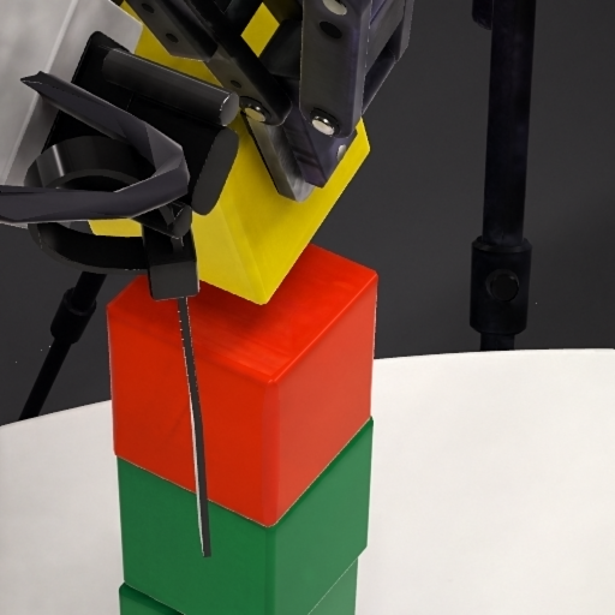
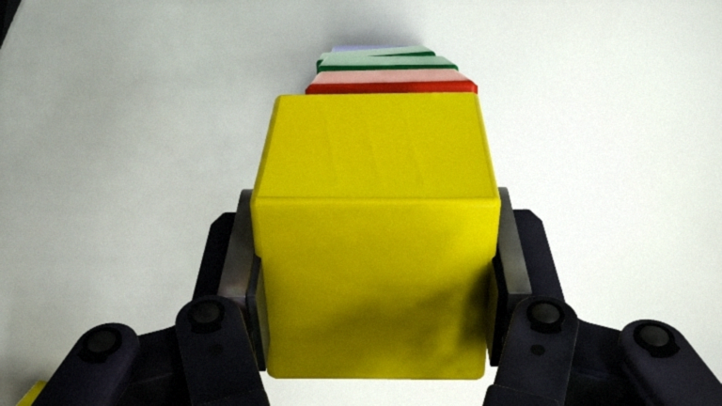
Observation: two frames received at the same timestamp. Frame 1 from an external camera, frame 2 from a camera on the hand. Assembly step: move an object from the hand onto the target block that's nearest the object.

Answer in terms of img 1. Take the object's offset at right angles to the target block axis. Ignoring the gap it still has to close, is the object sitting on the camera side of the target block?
No
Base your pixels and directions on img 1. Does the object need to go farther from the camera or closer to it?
Closer to the camera, by 4.6 mm.
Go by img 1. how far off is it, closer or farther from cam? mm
farther, 4.6 mm
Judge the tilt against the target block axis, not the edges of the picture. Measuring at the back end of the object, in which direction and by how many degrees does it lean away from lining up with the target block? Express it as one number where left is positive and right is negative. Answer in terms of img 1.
+11°
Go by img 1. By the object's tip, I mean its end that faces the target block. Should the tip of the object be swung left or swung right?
It should be swung left.
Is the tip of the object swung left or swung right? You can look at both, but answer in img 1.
It's swung right.
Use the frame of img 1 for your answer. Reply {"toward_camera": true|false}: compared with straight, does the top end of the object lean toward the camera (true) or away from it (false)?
{"toward_camera": true}
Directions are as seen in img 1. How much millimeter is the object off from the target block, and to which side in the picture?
2.6 mm to the left
